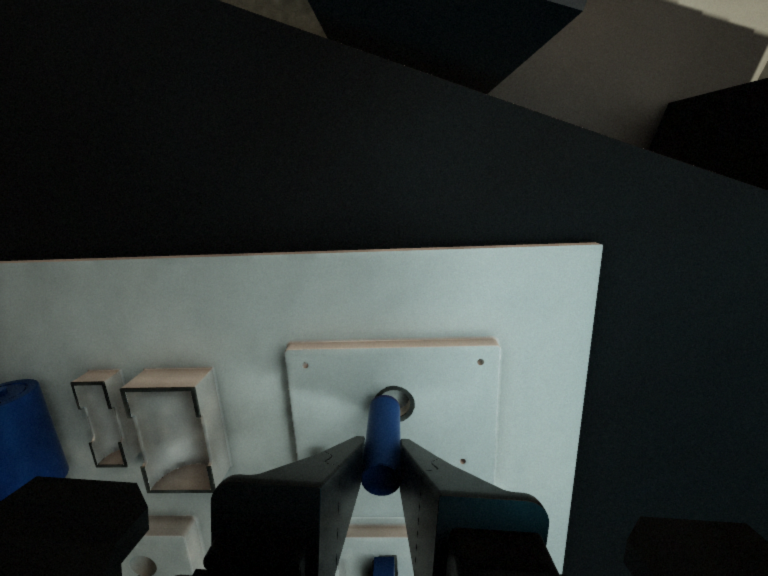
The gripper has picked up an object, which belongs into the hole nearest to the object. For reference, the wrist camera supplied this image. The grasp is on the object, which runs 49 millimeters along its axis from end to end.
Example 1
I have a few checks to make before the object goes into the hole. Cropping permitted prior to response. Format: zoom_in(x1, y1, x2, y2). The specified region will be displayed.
zoom_in(330, 360, 490, 520)
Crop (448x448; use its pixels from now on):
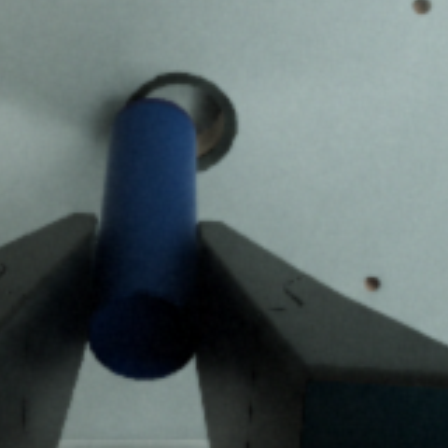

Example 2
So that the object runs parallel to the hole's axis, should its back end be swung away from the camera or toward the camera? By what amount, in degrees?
0°

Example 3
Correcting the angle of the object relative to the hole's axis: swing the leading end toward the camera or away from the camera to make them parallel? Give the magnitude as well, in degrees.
0°

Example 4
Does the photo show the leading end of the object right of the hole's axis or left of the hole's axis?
left

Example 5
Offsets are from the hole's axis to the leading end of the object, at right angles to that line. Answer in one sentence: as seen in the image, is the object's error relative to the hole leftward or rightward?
Its error is leftward.

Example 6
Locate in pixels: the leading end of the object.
(152,133)

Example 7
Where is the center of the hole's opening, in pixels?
(179,124)

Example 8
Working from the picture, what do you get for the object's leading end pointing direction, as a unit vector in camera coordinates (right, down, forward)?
[0.03, -0.29, 0.96]

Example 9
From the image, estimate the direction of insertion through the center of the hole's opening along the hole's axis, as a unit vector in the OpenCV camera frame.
[0.03, -0.29, 0.96]

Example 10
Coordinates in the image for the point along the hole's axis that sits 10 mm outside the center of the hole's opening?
(178,155)

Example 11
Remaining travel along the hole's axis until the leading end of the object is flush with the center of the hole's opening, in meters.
0.0053 m

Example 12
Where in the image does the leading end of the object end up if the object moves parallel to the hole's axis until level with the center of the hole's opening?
(153,117)
